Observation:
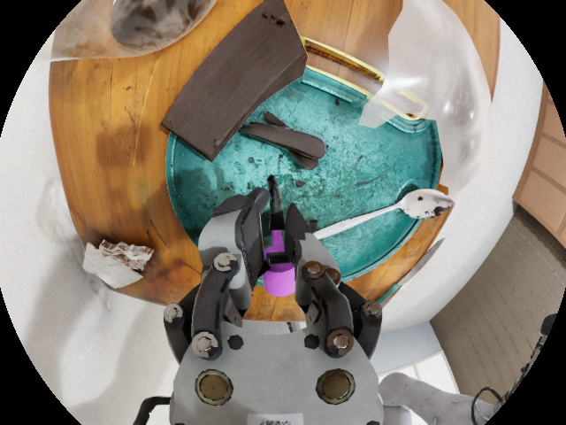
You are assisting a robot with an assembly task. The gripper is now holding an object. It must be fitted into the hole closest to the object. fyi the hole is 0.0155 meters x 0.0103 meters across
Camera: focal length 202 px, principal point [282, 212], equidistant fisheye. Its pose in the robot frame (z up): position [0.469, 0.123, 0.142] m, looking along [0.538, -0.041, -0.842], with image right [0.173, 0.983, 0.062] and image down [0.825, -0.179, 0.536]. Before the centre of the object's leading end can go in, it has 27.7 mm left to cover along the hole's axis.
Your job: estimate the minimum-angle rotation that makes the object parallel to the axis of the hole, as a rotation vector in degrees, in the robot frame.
[-1, -6, -1]

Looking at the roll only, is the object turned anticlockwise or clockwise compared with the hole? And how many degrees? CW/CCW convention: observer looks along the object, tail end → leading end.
3° clockwise

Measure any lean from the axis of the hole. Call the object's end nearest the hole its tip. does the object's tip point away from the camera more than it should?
yes

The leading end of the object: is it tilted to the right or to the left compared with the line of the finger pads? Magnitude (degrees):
3° right

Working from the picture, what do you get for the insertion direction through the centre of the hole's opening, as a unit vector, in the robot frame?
[0.99, -0.14, 0.00]

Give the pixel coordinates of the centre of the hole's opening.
[279, 257]

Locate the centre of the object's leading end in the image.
[277, 228]

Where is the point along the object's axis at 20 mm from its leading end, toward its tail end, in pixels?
[274, 204]

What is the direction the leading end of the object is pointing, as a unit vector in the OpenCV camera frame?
[0.05, 0.78, 0.62]

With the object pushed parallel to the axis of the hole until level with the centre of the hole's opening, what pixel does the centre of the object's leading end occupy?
[279, 257]
